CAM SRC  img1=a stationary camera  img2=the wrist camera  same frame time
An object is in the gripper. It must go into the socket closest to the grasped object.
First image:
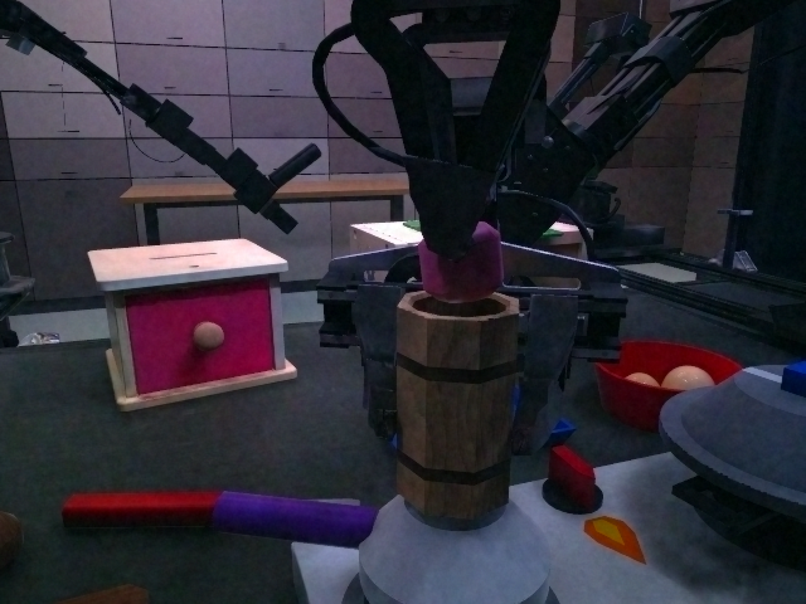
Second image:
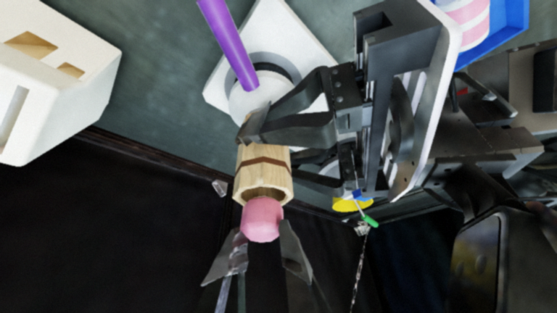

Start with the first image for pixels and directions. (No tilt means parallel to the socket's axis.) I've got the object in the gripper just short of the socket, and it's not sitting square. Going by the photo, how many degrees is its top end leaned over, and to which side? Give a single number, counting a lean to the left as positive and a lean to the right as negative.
7°
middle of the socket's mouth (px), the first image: (459, 302)
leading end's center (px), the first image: (465, 296)
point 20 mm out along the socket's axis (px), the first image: (461, 247)
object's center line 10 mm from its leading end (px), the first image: (462, 268)
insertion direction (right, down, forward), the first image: [0.00, 0.97, 0.26]
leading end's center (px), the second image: (263, 202)
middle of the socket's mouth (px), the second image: (263, 198)
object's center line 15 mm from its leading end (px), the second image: (262, 222)
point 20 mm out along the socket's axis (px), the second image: (263, 225)
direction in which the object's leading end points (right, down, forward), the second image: [-0.01, -0.72, 0.69]
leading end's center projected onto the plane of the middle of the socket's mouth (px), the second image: (263, 199)
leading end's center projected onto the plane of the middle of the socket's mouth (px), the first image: (465, 303)
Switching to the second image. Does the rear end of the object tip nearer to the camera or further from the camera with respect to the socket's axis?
nearer
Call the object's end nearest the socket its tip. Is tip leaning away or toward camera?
away
